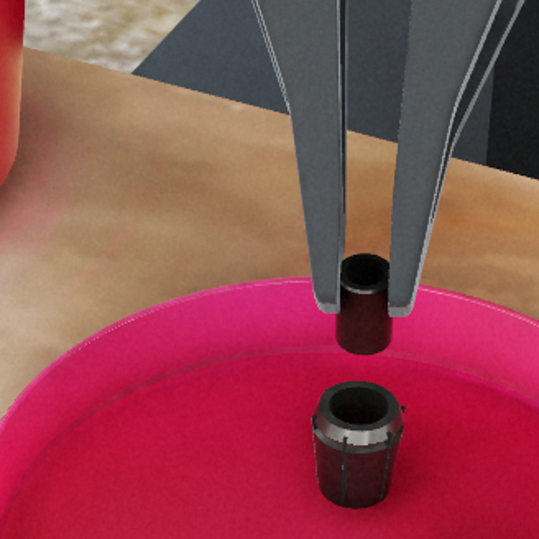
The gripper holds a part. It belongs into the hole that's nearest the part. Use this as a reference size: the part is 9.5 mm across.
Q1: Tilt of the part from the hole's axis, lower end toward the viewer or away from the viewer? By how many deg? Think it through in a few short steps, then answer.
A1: Lower end at (363, 336)
10 mm back along its center line: (364, 293)
If it were straight, that would be at (366, 288)
The difference has a component of 4.8 px toward the viewer
At about 3.62 px/mm, that's 4.8 / 3.62 = 1.3 mm
Its tail end leans asin(1.3 / 10) = 7° that way, so its lower end points away from the viewer
Final answer: Away, 7°
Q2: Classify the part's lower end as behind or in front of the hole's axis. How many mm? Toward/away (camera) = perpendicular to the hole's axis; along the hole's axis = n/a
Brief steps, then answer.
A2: Lower end at (363, 336), hole at (358, 405)
Gap along the axis ≈ 13.5 mm
Pushed straight in, it lands at (360, 399)
Its miss has a component of 6.3 px away from the viewer
Scale that way ≈ 3.7 px/mm
Offset = 6.3 / 3.7 = 1.7 mm
Final answer: Behind, 1.7 mm
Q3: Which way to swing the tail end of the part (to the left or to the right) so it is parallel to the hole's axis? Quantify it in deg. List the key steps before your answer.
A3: Lower end at (363, 336)
10 mm back along its center line: (364, 293)
If it were straight, that would be at (366, 288)
The difference has a component of 1.4 px to the left
At about 6.1 px/mm, that's 1.4 / 6.1 = 0.2 mm
Its tail end leans asin(0.2 / 10) = 1° that way, so its lower end points to the right
Final answer: Right, 1°
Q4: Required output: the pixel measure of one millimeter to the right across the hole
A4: 5.9
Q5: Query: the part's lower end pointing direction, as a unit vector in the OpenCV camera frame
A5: [0.03, 0.70, 0.71]
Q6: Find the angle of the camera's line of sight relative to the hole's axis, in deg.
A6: 51°
